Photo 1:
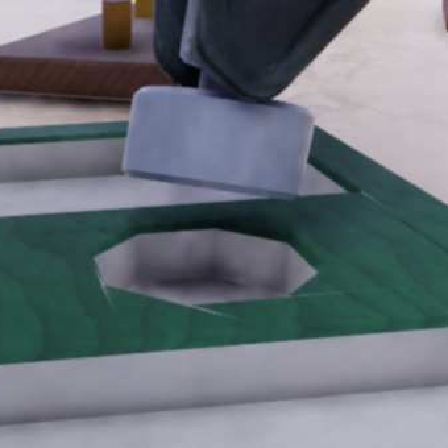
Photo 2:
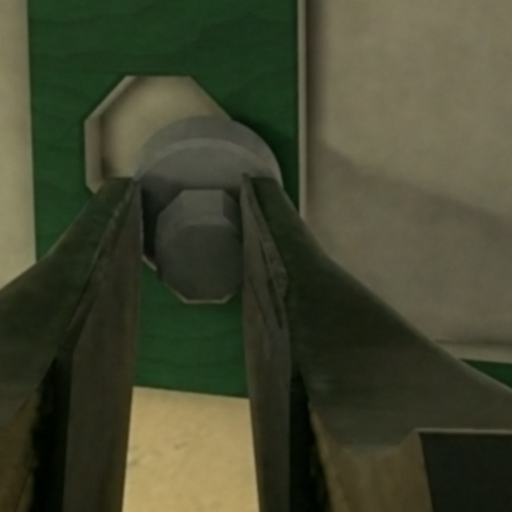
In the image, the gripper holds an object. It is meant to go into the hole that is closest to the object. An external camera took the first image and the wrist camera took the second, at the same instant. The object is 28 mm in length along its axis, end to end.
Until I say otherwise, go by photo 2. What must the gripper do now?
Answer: Swing the object's back end 13.8° left and 11.4° toward the top of the picture, pivoting on its leading end. Shift the object 0.0105 m left and 0.0032 m toward the top of the picture. Then slide it straight in.
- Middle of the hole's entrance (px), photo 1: (202, 258)
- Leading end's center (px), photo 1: (208, 188)
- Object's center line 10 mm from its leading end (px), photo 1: (221, 118)
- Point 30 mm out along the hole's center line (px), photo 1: (213, 31)
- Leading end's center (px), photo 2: (205, 185)
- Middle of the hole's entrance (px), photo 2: (157, 156)
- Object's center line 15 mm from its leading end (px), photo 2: (204, 223)
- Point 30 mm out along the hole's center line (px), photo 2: (99, 190)
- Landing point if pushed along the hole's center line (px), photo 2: (214, 177)
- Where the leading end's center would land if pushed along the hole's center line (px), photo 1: (206, 232)
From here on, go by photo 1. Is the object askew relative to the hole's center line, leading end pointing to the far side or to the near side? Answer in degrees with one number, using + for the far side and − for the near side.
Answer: -16.5
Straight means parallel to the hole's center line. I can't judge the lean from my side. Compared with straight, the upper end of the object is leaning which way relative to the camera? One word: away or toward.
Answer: away
